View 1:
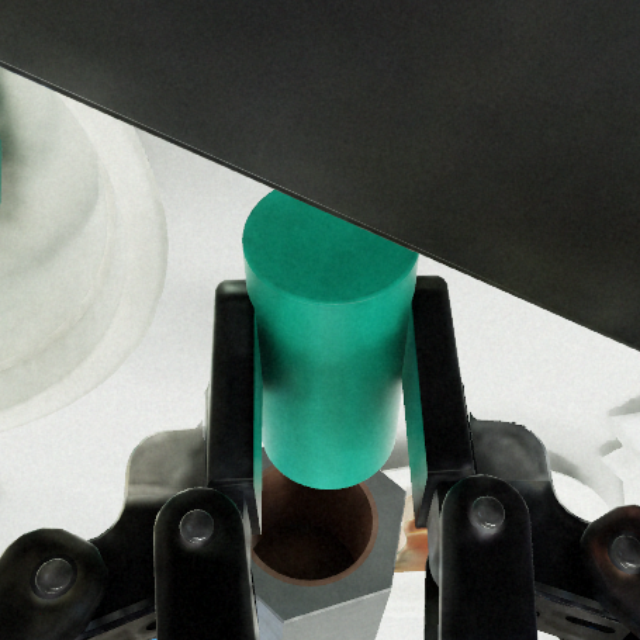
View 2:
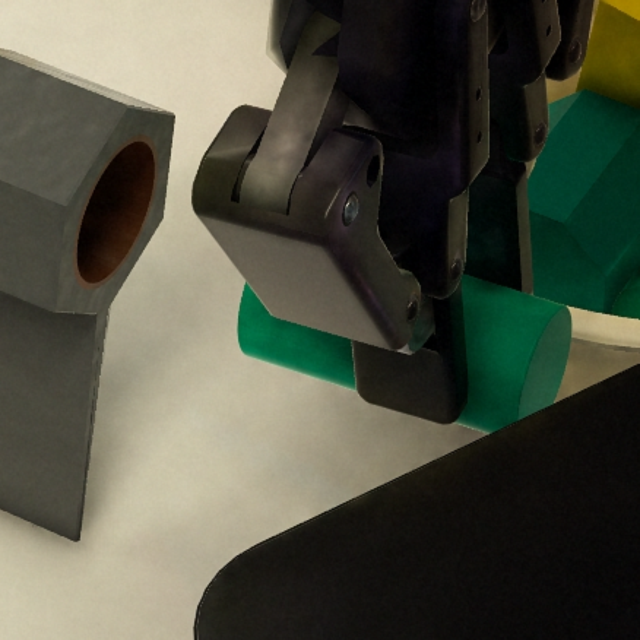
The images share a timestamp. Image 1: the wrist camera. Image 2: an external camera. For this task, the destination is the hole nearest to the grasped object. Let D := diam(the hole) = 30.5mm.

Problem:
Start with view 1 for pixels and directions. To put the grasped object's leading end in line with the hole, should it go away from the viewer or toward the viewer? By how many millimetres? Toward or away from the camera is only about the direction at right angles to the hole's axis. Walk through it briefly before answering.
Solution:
View 1: leading end at (328, 428), hole at (308, 517)
View 2: leading end at (267, 288), hole at (116, 212)
Let g be the gap along the axis, d the offset away from view 1's camera, and s the offset to the right in view 1
s ≈ 1.6 mm
In view 1 it looks 18.3 mm out along the axis: 0.45 g + 0.89 d - 0.01 s = 18.3
In view 2 it looks 33.4 mm out along the axis: 0.92 g + 0.25 d - 0.29 s = 33.4
Solving: g = 36.2 mm, d = 2.3 mm
Answer: toward, 2.3 mm

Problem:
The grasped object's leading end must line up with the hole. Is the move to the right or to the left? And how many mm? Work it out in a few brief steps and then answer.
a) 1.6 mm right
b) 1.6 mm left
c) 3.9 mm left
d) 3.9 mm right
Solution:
Leading end at (328, 428), hole at (308, 517)
Gap along the axis ≈ 36.0 mm
Pushed straight in, it lands at (316, 509)
Its miss has a component of 6.7 px to the right
Scale that way ≈ 4.2 px/mm
Offset = 6.7 / 4.2 = 1.6 mm
Answer: b

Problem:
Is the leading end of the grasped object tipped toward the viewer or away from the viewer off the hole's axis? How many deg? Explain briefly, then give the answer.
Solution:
Leading end at (328, 428)
50 mm back along its center line: (331, 272)
If it were straight, that would be at (352, 267)
The difference has a component of 8.1 px toward the viewer
At about 4.4 px/mm, that's 8.1 / 4.4 = 1.8 mm
Its rear end leans asin(1.8 / 50) = 2° that way, so its leading end points away from the viewer
Answer: away, 2°

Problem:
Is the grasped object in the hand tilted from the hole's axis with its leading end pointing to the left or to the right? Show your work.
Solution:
Leading end at (328, 428)
50 mm back along its center line: (331, 272)
If it were straight, that would be at (352, 267)
The difference has a component of 20.8 px to the left
At about 5.99 px/mm, that's 20.8 / 5.99 = 3.5 mm
Its rear end leans asin(3.5 / 50) = 4° that way, so its leading end points to the right
Answer: right

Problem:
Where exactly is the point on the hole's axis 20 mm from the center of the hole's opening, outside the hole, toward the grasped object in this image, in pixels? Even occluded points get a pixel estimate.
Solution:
(314, 475)

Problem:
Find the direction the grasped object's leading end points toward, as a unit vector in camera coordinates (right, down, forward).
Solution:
[-0.03, 0.65, 0.76]

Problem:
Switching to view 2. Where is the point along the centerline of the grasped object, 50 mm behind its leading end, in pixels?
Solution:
(499, 361)

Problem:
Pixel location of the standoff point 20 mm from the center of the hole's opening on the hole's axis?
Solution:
(201, 246)

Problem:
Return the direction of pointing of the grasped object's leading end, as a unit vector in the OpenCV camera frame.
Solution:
[-0.89, -0.29, 0.36]

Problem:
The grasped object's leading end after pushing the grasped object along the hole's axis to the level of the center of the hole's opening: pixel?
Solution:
(111, 225)
